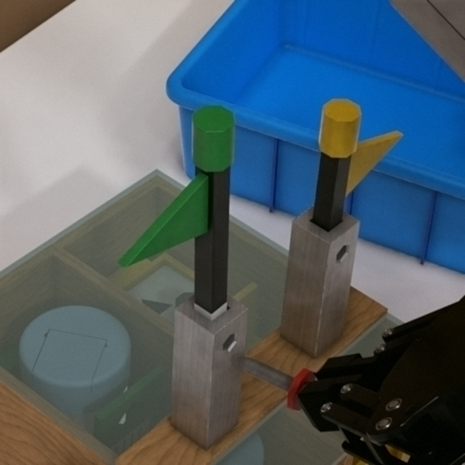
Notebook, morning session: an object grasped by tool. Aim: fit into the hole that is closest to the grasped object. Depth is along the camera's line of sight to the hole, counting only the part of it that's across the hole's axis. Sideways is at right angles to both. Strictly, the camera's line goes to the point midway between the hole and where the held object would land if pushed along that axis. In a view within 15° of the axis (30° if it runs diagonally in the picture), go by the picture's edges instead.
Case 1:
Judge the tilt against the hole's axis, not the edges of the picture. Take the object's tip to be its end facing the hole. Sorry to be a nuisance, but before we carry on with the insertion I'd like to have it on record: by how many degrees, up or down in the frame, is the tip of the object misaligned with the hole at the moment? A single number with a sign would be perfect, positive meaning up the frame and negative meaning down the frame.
-8.5°
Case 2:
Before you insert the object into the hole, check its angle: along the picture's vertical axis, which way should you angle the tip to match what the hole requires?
Up
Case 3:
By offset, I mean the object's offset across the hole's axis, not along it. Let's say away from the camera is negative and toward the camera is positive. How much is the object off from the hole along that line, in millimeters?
-4.8 mm
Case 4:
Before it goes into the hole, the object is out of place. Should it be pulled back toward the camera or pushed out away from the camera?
Pulled back
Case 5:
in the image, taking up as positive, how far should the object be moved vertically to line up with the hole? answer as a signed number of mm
+3.6 mm
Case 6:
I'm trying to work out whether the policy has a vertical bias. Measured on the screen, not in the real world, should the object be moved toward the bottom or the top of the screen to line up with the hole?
Top
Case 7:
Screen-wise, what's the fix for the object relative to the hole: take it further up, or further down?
Take it further up on the screen.
